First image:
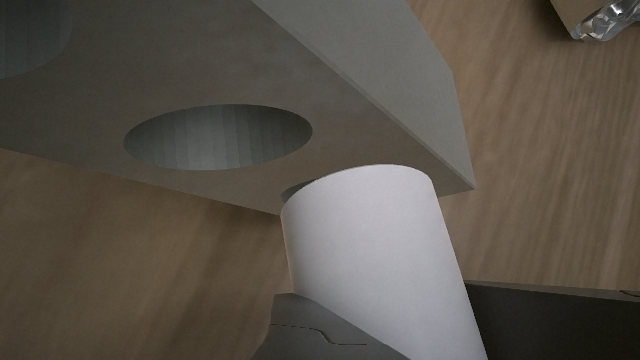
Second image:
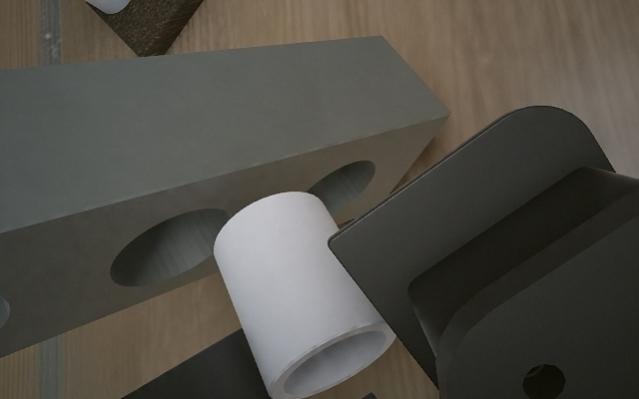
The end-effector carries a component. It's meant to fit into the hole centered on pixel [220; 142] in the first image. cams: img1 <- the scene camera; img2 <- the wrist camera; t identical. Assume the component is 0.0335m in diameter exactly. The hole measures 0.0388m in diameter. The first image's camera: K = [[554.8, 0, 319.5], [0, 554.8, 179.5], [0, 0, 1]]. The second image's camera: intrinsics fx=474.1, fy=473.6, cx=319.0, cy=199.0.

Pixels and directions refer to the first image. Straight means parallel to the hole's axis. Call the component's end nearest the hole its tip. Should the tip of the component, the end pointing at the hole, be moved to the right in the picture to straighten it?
Yes
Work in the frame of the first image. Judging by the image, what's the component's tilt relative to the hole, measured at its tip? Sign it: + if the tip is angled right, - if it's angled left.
-3°
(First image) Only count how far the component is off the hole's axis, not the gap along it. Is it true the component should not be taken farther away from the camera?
Yes
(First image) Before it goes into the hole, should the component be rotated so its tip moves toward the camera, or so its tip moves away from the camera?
It should be rotated so its tip moves toward the camera.
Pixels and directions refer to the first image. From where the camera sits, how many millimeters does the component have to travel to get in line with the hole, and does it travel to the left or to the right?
27.2 mm, to the left
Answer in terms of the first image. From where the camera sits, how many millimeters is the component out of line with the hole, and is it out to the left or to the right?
27.2 mm, to the right
